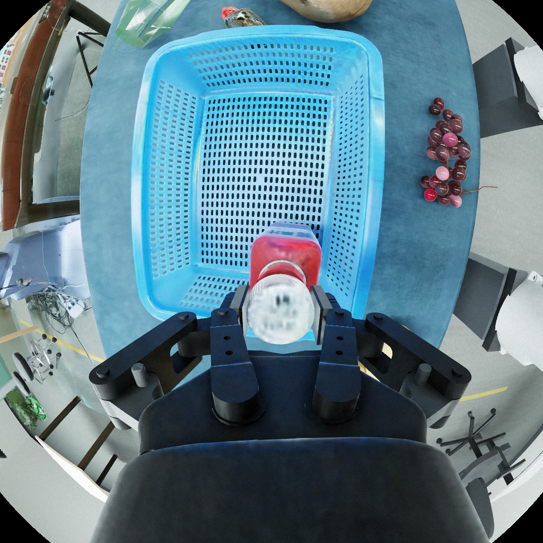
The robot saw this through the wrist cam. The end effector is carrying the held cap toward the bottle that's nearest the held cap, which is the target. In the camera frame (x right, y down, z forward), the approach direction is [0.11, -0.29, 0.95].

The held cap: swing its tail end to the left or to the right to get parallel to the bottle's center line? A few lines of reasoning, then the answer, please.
Leading end at [279, 304]
10 mm back along its center line: [280, 311]
If it were straight, that would be at [278, 311]
The difference has a component of 1.7 px to the right
At about 1.7 px/mm, that's 1.7 / 1.7 = 1.0 mm
Its tail end leans asin(1.0 / 10) = 6° that way, so its leading end points to the left
Final answer: Left
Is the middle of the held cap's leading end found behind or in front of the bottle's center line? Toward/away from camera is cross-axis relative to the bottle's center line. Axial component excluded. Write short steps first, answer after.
Leading end at [279, 304], bottle at [279, 293]
Gap along the axis ≈ 7.7 mm
Pushed straight on, it lands at [280, 299]
Its miss has a component of 5.7 px away from the viewer
Scale that way ≈ 1.41 px/mm
Offset = 5.7 / 1.41 = 4.0 mm
Final answer: Behind
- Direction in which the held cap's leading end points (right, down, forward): [0.01, -0.29, 0.96]
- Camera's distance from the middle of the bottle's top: 15.7 cm
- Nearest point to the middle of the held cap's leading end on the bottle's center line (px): [279, 298]
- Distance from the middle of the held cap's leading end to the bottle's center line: 4.2 mm
